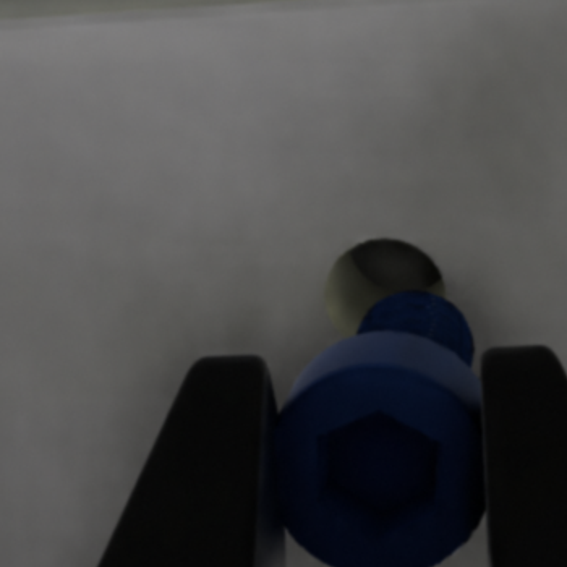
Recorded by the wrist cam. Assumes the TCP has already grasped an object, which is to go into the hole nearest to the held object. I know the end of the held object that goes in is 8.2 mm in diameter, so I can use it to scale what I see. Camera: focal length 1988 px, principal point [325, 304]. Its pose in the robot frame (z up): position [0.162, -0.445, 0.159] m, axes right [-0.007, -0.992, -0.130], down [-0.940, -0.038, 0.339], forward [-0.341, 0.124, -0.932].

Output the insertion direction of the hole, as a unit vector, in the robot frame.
[0.00, 0.00, -1.00]
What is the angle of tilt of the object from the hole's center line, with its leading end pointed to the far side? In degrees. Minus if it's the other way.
6
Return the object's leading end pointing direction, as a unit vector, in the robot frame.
[-0.10, 0.01, -0.99]
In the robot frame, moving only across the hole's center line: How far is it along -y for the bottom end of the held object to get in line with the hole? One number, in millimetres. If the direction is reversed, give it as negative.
-3.1
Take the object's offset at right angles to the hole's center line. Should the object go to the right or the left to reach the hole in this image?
The left
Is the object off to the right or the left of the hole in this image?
The right
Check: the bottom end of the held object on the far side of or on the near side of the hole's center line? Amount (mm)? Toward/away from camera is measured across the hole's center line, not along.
Near side, 0.8 mm
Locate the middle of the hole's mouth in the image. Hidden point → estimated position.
[385, 297]
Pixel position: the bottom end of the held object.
[414, 345]
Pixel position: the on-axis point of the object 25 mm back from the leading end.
[381, 458]
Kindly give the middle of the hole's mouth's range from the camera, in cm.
14.9 cm
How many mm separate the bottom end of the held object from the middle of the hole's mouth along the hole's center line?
9.8 mm
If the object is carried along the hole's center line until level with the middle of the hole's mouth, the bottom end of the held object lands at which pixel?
[426, 298]
